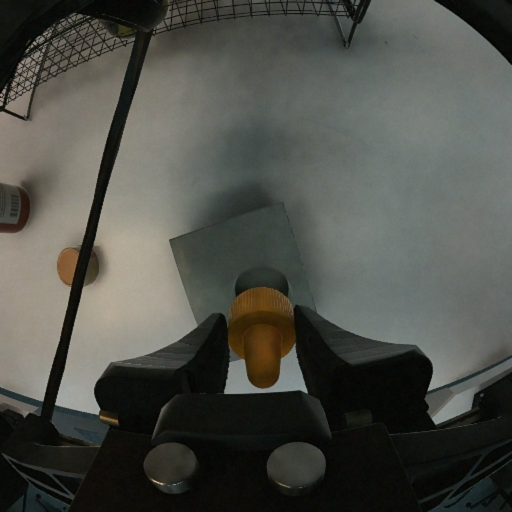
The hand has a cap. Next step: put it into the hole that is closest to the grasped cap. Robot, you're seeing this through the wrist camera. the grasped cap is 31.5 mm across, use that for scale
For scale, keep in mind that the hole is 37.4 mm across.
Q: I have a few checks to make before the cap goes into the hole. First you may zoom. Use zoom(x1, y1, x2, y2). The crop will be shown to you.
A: zoom(160, 220, 360, 420)
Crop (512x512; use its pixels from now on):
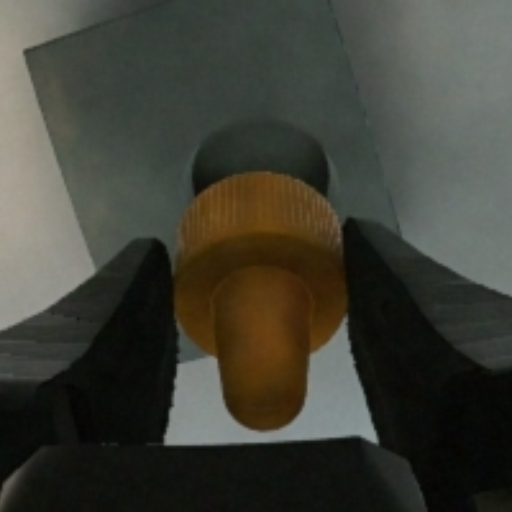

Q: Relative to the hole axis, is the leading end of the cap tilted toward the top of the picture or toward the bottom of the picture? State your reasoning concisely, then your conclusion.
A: Leading end at x=259, y=244
30 mm back along its center line: x=262, y=344
If it were straight, that would be at x=257, y=296
The difference has a component of 50.3 px toward the bottom of the picture
At about 6.04 px/mm, that's 50.3 / 6.04 = 8.3 mm
Its tail end leans asin(8.3 / 30) = 16° that way, so its leading end points toward the top of the picture
Final answer: Up

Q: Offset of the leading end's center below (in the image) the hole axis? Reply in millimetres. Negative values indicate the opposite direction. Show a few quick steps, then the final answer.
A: Leading end at x=259, y=244, hole at x=259, y=198
Gap along the axis ≈ 27.7 mm
Pushed straight in, it lands at x=260, y=212
Its miss has a component of 14.5 px toward the bottom of the picture
Scale that way ≈ 4.21 px/mm
Offset = 14.5 / 4.21 = 3.4 mm
Final answer: 3.4

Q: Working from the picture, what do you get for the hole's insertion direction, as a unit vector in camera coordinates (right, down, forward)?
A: [0.03, -0.04, 1.00]

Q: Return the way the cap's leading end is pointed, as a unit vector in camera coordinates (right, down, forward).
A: [0.00, -0.32, 0.95]

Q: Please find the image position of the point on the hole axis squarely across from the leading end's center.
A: x=258, y=226
